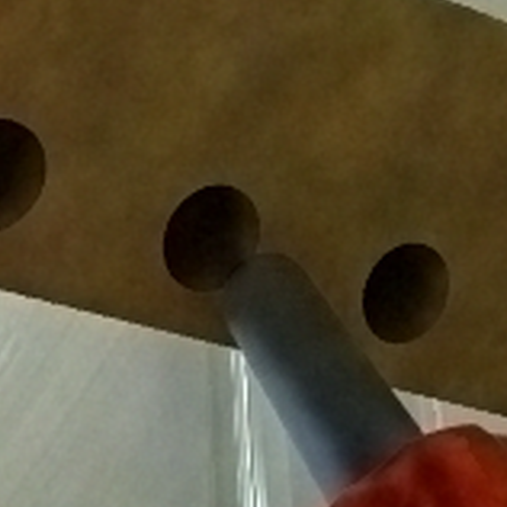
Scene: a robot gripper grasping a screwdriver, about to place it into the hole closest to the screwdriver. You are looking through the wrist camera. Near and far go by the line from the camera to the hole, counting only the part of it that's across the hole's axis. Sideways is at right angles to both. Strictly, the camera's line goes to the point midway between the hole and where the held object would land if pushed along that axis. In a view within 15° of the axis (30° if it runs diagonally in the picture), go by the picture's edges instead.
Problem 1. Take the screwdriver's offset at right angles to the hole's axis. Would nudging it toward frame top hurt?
No
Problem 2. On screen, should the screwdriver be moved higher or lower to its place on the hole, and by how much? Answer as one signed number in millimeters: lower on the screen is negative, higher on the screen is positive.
+0.6 mm
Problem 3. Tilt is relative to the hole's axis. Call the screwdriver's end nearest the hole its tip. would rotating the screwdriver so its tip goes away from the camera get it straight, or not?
no
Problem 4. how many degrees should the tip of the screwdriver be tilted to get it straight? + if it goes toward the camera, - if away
+9°
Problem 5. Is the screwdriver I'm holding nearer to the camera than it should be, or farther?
It's farther than it should be.
